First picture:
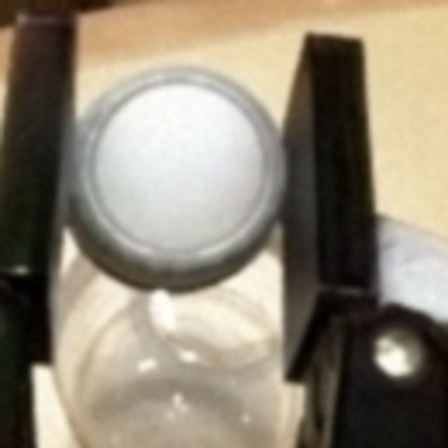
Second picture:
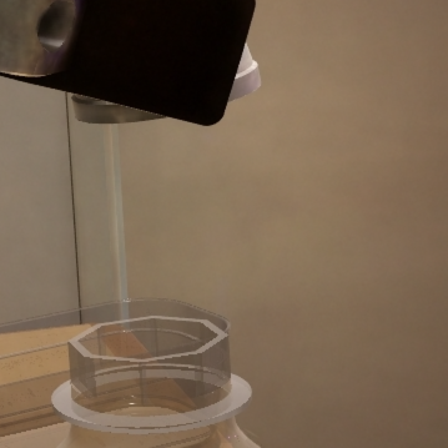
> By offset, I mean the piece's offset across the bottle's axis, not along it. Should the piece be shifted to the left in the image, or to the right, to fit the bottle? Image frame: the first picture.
It should be shifted to the right.
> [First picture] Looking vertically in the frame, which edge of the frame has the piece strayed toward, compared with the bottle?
The top edge
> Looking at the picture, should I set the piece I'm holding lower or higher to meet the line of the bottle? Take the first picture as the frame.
lower
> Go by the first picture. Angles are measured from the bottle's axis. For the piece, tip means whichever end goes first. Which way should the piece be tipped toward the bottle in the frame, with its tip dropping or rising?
dropping
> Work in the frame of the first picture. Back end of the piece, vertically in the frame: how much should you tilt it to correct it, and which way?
8°, up
